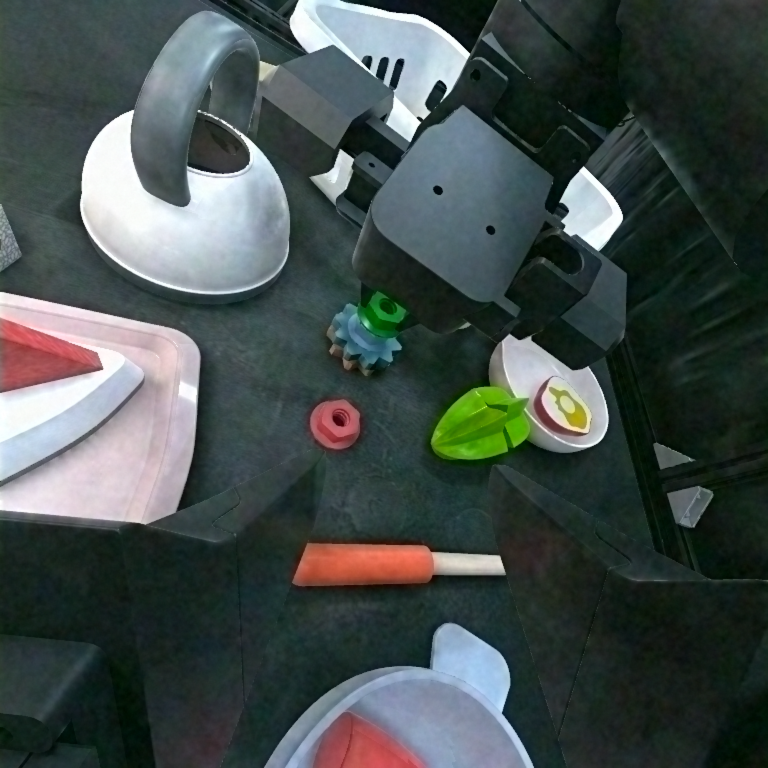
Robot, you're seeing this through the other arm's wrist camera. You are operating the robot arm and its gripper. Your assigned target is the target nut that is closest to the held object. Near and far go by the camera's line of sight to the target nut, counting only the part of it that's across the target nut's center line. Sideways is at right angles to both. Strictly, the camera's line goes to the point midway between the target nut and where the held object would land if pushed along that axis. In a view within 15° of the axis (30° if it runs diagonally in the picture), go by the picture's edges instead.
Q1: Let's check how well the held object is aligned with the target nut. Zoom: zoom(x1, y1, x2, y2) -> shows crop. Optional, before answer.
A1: zoom(330, 280, 430, 380)
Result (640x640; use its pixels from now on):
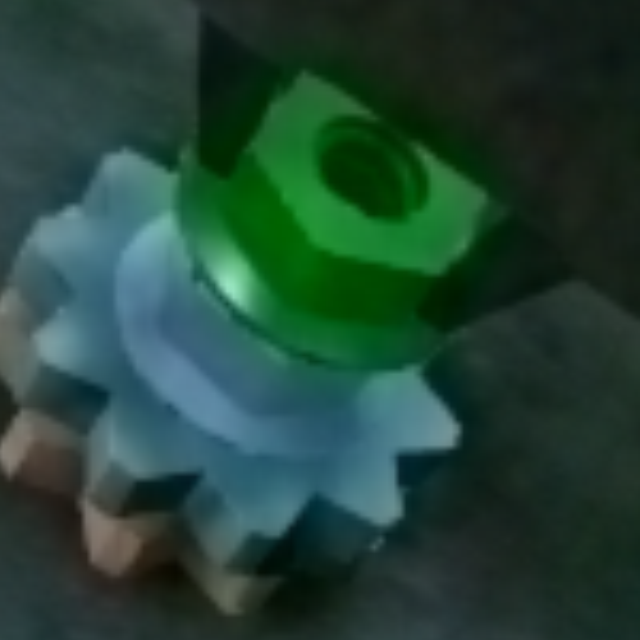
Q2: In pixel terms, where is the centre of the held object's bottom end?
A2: (323, 240)
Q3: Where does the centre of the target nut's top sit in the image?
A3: (297, 270)
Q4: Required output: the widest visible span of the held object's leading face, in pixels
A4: 326
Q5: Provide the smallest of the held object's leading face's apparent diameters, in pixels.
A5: 230
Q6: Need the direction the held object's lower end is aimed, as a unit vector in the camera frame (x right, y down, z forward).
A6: [-0.41, 0.45, 0.79]
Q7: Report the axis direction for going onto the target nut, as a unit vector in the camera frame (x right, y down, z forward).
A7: [-0.43, 0.46, 0.78]
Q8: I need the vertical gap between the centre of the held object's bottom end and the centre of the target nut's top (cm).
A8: 0.9
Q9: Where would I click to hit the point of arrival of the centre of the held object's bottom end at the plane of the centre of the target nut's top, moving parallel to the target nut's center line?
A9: (289, 287)
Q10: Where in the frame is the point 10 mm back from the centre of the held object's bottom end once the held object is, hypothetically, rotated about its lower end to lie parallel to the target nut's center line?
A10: (364, 181)
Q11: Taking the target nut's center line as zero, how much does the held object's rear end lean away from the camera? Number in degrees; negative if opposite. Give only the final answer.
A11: -1
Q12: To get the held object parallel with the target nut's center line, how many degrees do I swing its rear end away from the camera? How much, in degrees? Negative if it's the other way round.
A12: 1
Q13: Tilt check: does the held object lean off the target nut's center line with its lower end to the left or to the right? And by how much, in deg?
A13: 1 degree right
